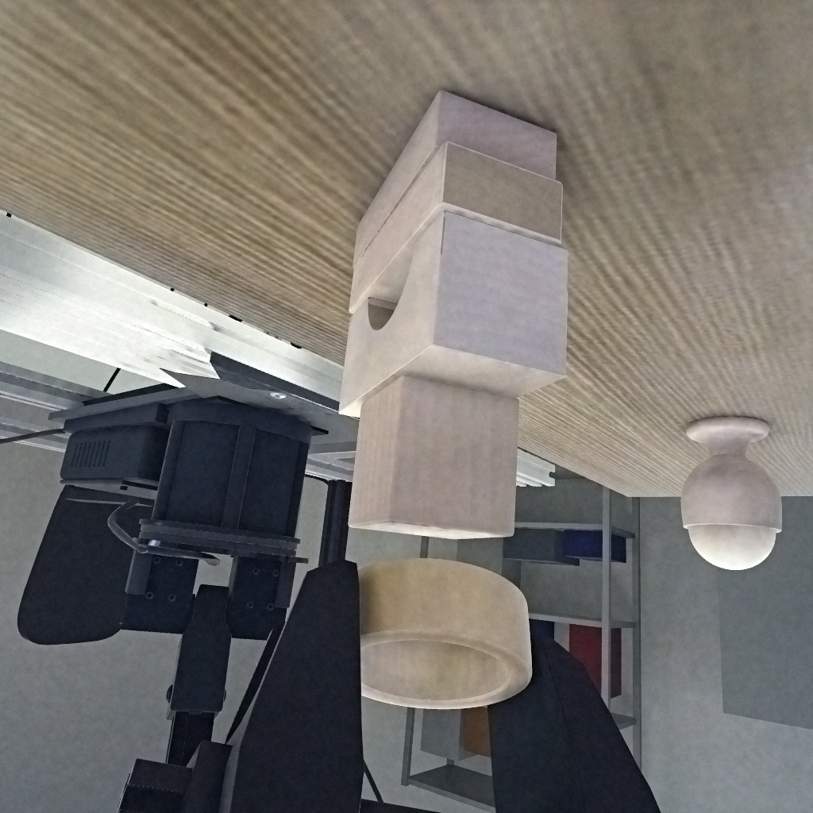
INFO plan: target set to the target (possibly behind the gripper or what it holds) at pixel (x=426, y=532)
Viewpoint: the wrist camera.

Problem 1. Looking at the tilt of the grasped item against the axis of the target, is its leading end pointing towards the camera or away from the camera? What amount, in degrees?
Away, 28 degrees
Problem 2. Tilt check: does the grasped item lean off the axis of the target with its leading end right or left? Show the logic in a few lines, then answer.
Leading end at [430, 606]
10 mm back along its center line: [428, 652]
If it were straight, that would be at [426, 655]
The difference has a component of 1.4 px right
At about 4.79 px/mm, that's 1.4 / 4.79 = 0.3 mm
Its rear end leans asin(0.3 / 10) = 2° that way, so its leading end points left
Answer: Left
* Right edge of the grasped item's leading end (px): [526, 613]
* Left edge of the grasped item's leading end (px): [334, 599]
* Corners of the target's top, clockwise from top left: [345, 527], [388, 521], [517, 537], [455, 540]
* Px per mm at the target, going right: 4.5
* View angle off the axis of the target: 86 degrees
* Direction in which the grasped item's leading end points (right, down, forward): [0.07, -0.72, 0.69]
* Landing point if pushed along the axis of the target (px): [435, 533]
